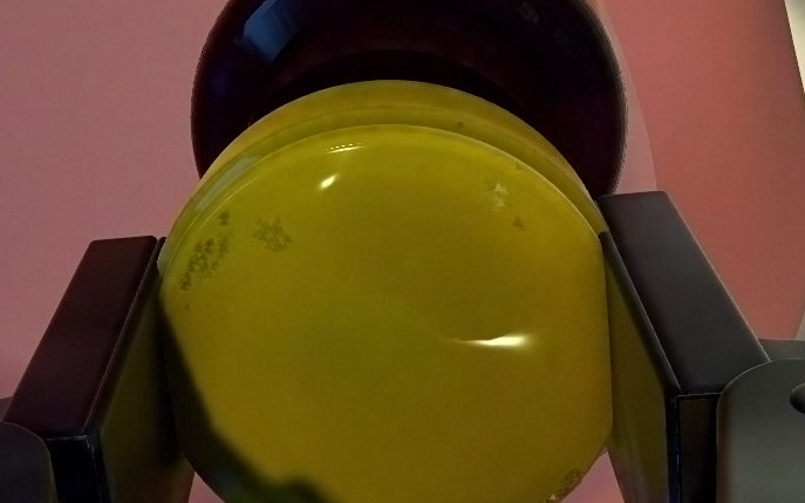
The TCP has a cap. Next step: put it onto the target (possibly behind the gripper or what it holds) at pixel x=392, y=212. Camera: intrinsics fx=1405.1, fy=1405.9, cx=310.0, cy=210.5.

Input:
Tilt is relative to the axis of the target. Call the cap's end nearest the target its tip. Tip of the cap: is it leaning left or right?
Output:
Left.
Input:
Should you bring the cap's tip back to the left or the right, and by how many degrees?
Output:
The right, 3°
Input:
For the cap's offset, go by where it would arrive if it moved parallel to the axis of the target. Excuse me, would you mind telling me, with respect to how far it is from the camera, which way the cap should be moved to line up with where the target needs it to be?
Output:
Nearer the camera
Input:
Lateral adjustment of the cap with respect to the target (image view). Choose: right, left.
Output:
Left
